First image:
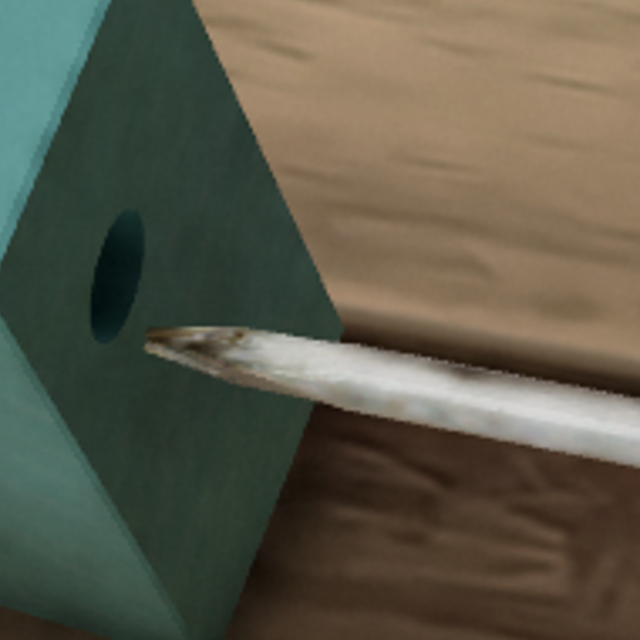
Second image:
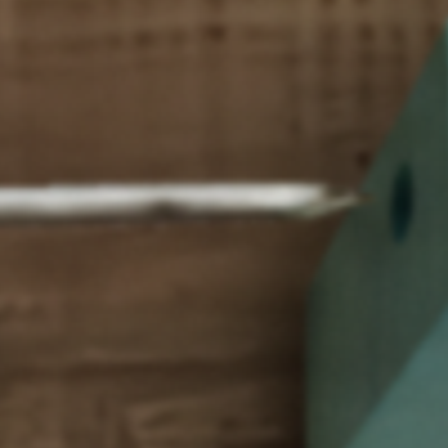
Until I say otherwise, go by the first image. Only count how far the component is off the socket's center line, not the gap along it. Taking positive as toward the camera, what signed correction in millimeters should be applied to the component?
+3.4 mm
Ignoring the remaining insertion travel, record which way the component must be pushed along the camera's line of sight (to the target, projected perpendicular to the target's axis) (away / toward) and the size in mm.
Toward, 3.4 mm
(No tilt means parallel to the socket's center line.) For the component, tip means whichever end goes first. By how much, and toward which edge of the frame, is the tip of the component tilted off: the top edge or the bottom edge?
4° toward the bottom edge
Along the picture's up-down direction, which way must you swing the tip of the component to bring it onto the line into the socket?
Upward
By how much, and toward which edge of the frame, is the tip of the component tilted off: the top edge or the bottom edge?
4° toward the bottom edge
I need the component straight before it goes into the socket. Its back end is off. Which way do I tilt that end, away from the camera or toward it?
Toward the camera.
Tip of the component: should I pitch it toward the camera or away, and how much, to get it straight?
Away, 4°
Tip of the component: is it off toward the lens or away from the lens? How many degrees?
Toward the lens, 4°
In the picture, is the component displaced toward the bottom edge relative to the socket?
Yes
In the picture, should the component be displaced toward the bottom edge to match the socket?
No
